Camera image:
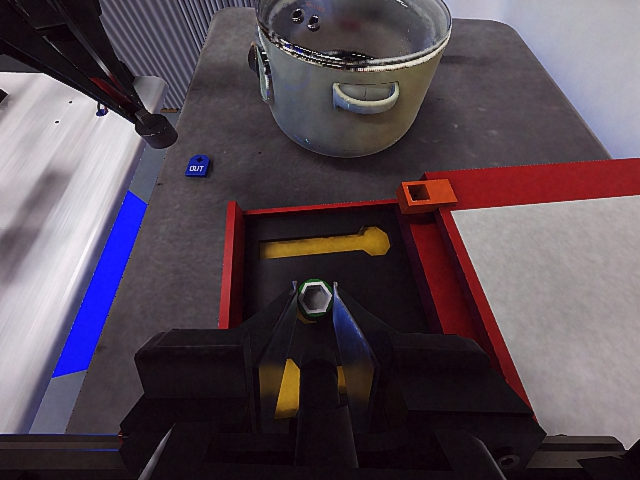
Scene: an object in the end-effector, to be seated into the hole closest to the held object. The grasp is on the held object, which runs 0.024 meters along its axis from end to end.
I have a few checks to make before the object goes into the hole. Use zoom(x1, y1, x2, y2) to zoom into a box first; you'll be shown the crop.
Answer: zoom(260, 250, 360, 350)
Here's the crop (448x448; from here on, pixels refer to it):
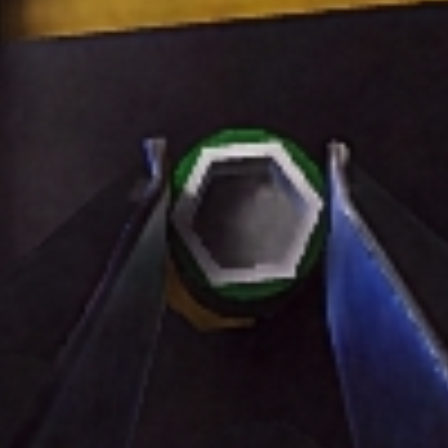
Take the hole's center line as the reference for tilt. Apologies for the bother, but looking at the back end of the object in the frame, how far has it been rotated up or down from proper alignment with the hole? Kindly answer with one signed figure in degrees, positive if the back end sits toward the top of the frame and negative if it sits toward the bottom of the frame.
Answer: +5°
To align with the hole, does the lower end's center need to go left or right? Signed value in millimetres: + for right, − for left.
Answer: -3.0
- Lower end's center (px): [243, 242]
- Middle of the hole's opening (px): [224, 245]
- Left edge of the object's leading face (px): [171, 242]
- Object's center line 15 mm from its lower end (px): [245, 223]
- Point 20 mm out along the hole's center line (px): [222, 234]
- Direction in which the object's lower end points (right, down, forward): [-0.05, 0.46, 0.89]
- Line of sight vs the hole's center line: 5°
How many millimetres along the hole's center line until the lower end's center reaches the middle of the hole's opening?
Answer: Unclear from nearly end-on: about 0 to 16 mm. A look from the side would help.
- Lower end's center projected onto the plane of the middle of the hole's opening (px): [242, 246]
